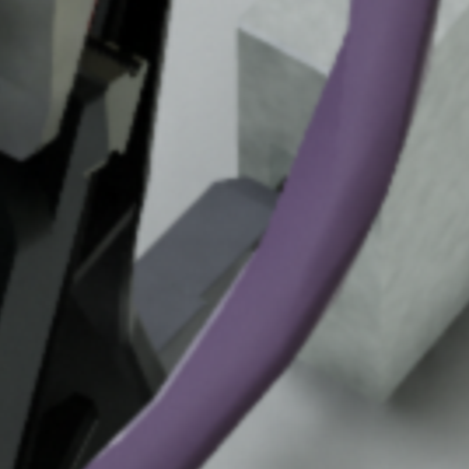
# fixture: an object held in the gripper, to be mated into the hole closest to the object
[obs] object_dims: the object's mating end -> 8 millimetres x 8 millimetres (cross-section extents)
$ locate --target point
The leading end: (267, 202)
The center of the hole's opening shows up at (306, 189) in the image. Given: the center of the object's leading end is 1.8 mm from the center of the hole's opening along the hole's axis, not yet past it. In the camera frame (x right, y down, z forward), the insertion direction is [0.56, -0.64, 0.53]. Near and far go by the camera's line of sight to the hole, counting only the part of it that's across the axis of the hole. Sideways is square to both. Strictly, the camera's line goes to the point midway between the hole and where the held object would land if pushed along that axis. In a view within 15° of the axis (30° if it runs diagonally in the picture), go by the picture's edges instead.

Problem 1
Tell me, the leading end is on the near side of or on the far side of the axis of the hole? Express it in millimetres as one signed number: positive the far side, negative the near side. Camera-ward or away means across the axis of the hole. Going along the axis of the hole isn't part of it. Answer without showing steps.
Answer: 4

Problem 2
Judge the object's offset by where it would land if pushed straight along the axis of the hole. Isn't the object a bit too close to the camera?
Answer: No

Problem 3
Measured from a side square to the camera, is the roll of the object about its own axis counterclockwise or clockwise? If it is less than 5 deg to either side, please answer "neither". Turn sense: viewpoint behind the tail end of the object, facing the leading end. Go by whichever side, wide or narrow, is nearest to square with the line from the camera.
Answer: Counterclockwise

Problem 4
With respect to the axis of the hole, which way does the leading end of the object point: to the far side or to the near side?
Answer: Far side

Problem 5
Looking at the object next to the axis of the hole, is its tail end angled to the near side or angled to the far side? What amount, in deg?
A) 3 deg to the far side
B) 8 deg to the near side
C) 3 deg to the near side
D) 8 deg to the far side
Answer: B

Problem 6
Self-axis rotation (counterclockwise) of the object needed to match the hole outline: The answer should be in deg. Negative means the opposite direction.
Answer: -1
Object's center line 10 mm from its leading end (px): (211, 260)
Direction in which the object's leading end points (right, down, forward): [0.53, -0.54, 0.65]
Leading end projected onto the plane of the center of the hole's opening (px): (277, 191)
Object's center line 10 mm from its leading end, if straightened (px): (209, 269)
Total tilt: 9 deg
